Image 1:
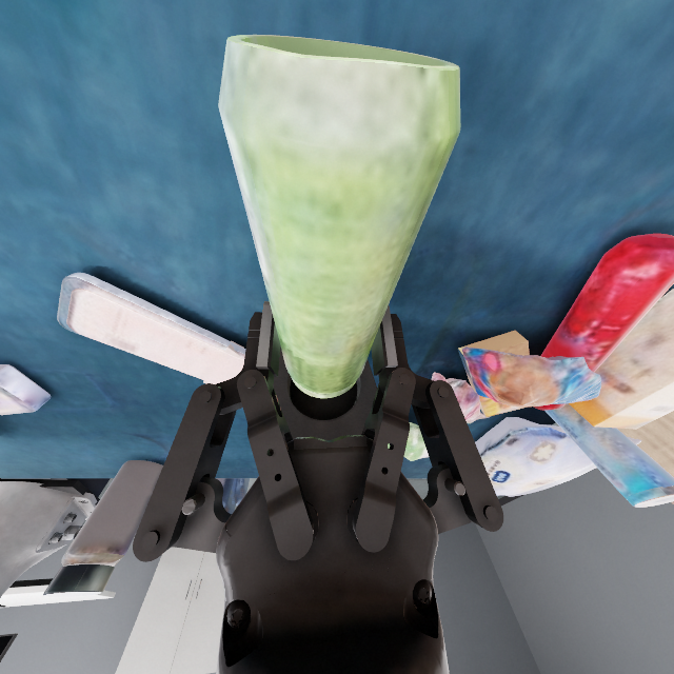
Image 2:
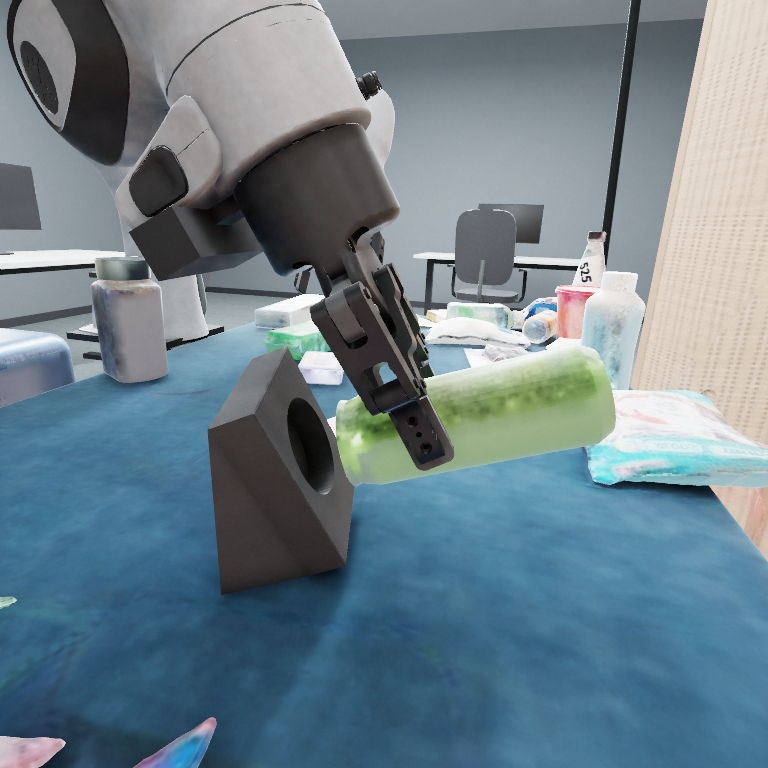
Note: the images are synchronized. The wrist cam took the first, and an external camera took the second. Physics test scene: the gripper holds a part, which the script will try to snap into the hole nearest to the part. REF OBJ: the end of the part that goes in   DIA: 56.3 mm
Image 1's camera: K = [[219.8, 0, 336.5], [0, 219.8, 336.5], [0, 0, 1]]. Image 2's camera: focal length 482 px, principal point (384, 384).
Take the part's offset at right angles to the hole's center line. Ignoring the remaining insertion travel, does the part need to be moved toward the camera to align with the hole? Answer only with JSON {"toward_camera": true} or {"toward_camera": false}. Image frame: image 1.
{"toward_camera": true}

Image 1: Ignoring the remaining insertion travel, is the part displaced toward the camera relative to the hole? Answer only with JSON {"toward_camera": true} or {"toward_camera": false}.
{"toward_camera": false}

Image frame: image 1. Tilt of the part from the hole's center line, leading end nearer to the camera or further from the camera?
nearer
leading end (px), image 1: (324, 365)
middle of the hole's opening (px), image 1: (324, 381)
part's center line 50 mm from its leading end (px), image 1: (327, 325)
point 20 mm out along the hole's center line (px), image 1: (325, 373)
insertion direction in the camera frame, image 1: [-0.07, 0.47, 0.88]
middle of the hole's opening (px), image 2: (312, 445)
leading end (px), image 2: (348, 443)
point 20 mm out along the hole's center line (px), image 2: (342, 435)
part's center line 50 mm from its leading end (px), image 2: (429, 426)
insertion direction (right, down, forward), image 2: [-0.93, 0.32, 0.19]
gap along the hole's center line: 21.7 mm
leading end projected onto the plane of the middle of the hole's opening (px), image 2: (316, 453)
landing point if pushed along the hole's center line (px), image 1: (324, 374)

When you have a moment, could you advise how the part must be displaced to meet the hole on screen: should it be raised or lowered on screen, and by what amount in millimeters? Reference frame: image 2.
Raised, 5.8 mm

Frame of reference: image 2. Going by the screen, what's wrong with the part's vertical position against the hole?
It's low
